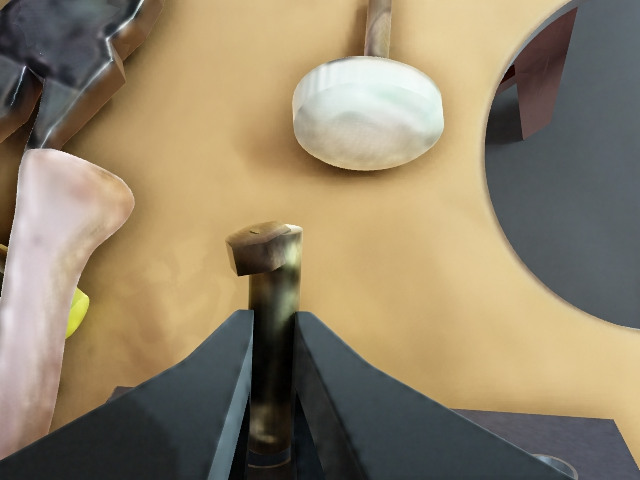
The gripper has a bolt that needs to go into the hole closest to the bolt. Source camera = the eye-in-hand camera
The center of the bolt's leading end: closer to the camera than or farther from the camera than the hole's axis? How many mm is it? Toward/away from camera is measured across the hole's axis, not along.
0.0 mm
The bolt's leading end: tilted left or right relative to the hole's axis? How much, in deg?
1° left
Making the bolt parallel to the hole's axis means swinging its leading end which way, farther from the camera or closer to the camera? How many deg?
5° farther
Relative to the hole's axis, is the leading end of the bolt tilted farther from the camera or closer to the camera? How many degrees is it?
5° closer
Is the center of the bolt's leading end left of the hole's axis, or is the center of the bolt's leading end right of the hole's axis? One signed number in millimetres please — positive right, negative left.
+0.7
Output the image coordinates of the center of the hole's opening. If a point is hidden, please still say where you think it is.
[263, 451]
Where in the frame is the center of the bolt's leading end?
[267, 446]
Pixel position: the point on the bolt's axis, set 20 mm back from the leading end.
[269, 342]
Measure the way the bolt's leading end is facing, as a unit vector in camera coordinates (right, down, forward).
[-0.04, 0.96, 0.27]
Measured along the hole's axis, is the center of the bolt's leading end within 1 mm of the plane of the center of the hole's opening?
Yes
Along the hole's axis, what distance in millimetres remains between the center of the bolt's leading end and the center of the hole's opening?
1.0 mm
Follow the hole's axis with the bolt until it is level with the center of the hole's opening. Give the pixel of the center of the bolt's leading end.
[267, 451]
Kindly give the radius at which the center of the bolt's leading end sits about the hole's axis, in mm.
0.7
